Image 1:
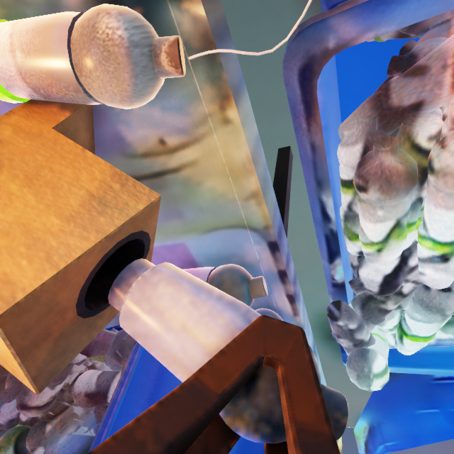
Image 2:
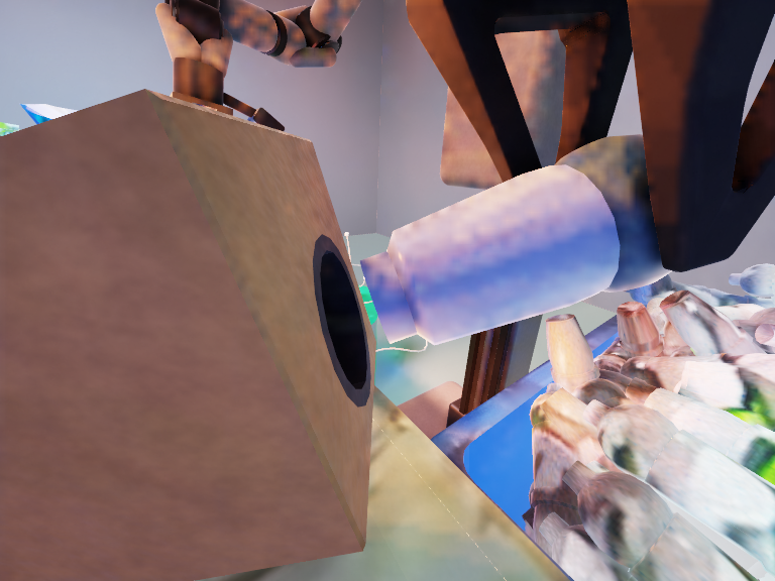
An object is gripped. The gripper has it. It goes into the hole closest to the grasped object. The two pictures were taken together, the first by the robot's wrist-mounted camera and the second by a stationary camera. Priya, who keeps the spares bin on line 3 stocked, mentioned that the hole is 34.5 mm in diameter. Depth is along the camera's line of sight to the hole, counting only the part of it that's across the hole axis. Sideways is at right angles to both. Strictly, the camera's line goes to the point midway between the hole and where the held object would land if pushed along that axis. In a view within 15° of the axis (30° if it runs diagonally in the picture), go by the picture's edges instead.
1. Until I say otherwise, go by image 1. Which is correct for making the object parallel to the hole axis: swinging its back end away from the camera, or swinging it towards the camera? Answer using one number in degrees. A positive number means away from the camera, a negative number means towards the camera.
8
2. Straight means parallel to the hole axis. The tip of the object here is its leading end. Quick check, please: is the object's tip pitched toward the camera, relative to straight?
No
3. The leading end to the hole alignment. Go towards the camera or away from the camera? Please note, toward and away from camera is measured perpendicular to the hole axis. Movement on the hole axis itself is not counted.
Away
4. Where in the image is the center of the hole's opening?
(117, 273)
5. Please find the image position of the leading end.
(129, 282)
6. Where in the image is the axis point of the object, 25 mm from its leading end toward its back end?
(178, 316)
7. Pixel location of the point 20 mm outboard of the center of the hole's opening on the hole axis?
(156, 300)
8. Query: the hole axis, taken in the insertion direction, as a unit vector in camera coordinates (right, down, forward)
[-0.84, -0.51, 0.17]
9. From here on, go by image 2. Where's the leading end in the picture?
(375, 301)
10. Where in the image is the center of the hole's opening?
(347, 318)
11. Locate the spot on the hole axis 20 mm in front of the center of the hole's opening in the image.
(426, 299)
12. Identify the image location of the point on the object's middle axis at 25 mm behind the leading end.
(469, 267)
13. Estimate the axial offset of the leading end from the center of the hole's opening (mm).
7.5
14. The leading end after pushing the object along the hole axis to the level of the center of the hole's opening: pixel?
(346, 309)
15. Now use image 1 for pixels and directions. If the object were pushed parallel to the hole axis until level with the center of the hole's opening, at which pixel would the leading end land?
(115, 272)
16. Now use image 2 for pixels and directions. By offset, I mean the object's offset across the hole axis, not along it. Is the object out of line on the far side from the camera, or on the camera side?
On the far side from the camera, 2.0 mm.
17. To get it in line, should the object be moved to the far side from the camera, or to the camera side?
To the camera side, 2.0 mm.
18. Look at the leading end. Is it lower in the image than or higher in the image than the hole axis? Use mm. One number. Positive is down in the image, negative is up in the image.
-2.3
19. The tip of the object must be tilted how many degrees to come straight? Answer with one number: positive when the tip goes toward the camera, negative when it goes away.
-5°
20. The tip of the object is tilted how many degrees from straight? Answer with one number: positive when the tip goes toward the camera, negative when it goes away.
+5°
